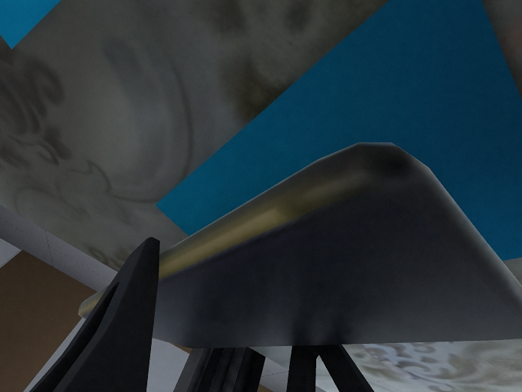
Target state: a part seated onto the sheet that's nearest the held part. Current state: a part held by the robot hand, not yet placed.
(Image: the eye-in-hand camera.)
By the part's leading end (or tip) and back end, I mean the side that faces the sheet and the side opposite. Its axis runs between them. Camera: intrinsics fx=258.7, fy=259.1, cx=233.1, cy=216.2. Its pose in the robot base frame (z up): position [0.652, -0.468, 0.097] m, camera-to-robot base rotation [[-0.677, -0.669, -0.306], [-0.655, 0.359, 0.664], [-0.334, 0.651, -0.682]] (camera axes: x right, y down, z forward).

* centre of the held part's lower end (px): [229, 301]
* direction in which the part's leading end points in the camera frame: [0.14, -0.80, 0.58]
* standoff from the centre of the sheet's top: 44.1 mm
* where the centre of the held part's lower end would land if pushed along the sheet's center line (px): [257, 229]
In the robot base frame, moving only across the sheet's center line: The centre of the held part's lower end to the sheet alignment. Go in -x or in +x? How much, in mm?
6.7 mm -x
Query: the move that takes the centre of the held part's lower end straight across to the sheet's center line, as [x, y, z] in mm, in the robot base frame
[-6.7, -27.7, 0.0]
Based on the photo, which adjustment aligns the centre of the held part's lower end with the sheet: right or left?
right
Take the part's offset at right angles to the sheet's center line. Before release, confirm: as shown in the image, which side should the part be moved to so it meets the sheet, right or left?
Right
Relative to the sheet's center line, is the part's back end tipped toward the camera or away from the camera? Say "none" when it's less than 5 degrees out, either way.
away
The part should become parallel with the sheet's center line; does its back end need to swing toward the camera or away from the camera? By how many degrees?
9.9 degrees toward
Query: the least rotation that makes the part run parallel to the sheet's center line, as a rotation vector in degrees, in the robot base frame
[0, 15, 0]
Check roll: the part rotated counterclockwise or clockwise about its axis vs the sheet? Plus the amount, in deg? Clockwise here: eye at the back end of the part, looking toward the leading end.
1.3 degrees counterclockwise
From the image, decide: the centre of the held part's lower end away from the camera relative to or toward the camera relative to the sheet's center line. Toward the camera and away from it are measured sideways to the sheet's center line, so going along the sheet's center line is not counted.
away
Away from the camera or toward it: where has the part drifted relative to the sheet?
Away from it
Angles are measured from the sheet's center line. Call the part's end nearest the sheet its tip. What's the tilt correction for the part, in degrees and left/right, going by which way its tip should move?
11.7° right
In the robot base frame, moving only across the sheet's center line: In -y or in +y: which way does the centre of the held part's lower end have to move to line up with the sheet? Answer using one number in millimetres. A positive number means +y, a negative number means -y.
-27.7
